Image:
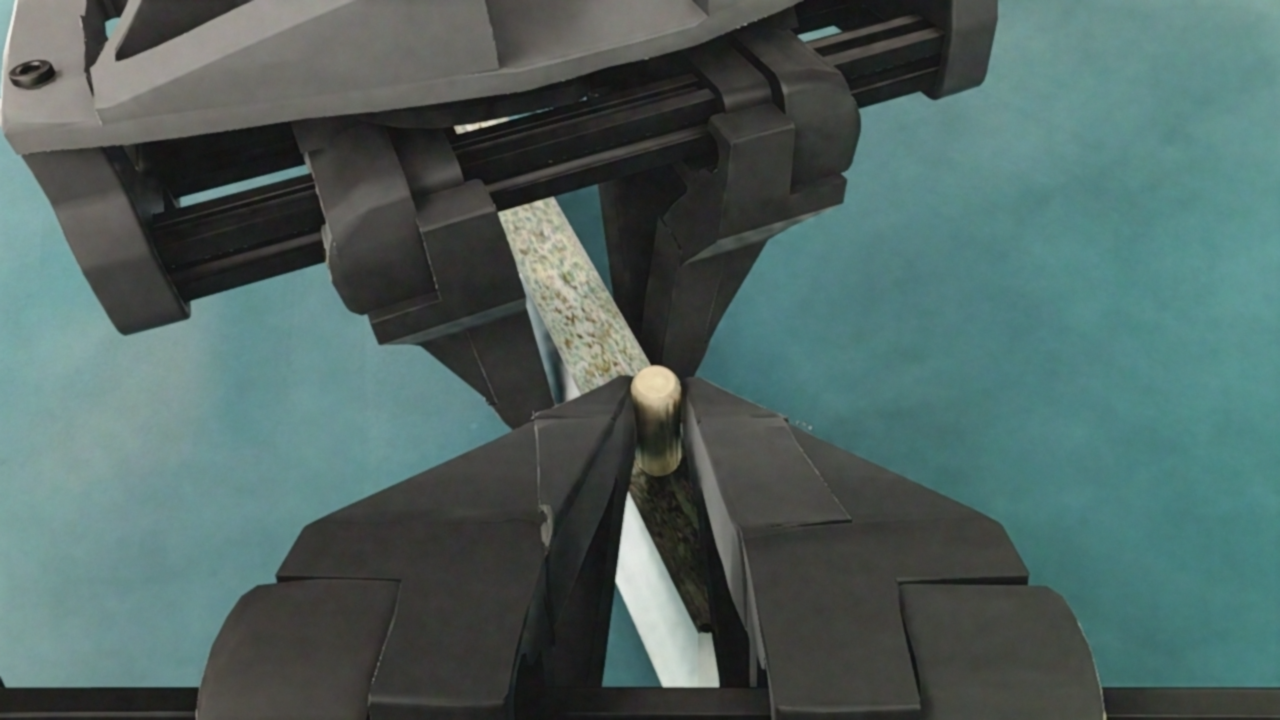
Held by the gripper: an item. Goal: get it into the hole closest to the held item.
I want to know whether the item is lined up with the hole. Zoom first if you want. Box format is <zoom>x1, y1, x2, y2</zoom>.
<zoom>530, 300, 780, 550</zoom>
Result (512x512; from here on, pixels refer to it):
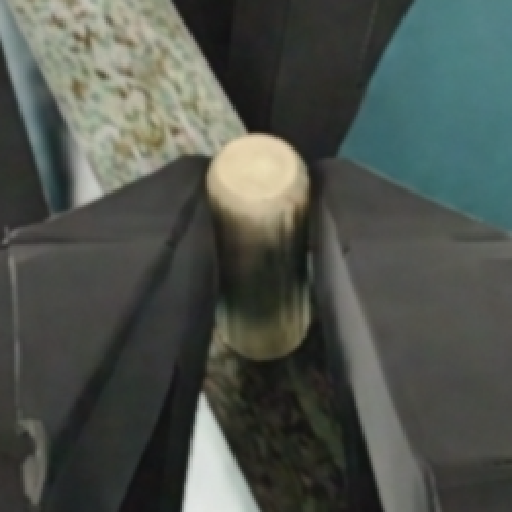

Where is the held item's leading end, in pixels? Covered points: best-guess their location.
(263, 331)

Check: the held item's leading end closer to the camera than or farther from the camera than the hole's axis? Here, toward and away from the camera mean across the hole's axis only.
closer

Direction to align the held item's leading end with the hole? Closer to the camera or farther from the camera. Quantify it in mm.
3.1 mm farther

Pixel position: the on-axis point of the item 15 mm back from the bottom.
(259, 234)

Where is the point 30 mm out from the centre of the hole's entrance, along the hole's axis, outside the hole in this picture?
(249, 87)

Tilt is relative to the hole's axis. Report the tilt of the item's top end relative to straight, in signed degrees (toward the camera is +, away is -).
+6°

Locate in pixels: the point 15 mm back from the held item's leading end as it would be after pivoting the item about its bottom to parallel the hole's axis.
(257, 219)

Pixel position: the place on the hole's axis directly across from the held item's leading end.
(261, 303)

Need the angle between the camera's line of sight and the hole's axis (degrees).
38

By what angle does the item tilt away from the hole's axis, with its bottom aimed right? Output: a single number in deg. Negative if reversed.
-1

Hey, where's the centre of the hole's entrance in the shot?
(262, 322)

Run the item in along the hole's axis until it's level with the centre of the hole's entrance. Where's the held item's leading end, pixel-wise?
(263, 350)
